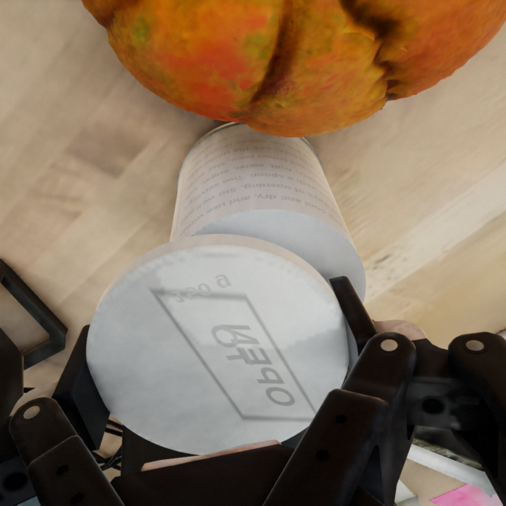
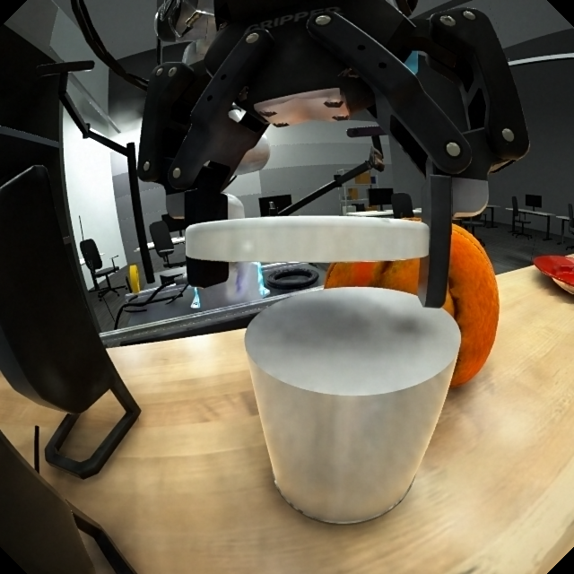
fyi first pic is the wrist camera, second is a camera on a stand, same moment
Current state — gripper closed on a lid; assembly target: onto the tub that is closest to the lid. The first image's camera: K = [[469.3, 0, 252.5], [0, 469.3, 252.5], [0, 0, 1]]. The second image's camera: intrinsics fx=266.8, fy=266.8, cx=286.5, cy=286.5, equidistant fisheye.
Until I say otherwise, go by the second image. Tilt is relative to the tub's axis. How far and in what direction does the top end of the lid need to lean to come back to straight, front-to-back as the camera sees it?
7° toward the camera
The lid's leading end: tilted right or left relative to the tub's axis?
left
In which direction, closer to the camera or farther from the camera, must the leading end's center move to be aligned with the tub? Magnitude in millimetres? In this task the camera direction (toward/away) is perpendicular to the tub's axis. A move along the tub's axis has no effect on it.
closer, 7.1 mm
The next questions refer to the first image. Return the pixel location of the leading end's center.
[220, 347]
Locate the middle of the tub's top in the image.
[264, 298]
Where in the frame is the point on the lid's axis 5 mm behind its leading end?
[220, 357]
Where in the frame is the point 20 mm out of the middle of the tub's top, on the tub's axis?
[269, 337]
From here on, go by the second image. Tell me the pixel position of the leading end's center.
[307, 248]
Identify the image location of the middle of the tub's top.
[352, 322]
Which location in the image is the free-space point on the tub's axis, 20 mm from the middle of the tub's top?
[352, 264]
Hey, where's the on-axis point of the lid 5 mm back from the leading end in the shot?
[306, 233]
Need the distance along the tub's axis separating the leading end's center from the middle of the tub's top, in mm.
24.6 mm
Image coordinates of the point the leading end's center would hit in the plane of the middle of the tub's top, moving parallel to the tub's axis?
[312, 314]
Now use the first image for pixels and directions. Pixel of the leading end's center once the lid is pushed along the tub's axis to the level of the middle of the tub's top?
[220, 297]
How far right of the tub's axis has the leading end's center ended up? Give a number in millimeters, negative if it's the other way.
-15.9
